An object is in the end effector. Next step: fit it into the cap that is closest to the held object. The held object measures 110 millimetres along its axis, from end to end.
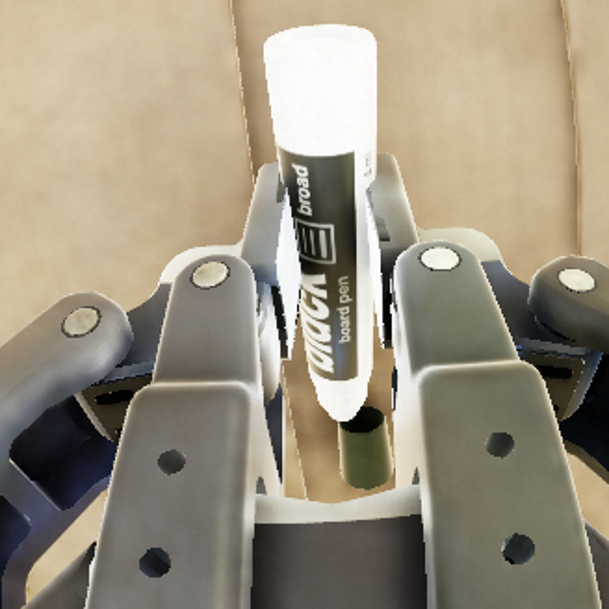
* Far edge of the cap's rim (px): [359, 407]
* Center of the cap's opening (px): [361, 419]
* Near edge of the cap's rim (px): [363, 433]
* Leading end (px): [342, 410]
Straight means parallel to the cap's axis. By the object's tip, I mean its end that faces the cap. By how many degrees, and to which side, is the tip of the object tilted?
2.9° to the left
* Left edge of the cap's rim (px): [338, 422]
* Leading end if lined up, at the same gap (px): [359, 402]
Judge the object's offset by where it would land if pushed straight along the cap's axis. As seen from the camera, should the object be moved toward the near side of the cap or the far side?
far
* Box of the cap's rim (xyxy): [339, 407, 384, 433]
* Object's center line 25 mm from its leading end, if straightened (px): [333, 339]
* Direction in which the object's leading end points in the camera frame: [0.07, 0.77, 0.63]
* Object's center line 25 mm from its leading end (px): [340, 362]
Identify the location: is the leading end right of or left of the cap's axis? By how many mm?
Left, 5.5 mm
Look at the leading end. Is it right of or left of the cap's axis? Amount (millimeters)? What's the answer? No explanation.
Left, 5.5 mm
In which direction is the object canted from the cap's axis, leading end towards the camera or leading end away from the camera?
Away
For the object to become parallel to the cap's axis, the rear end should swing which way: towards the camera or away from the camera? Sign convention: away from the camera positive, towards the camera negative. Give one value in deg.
24.9
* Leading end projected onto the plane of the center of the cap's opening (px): [345, 427]
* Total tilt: 25.0 degrees
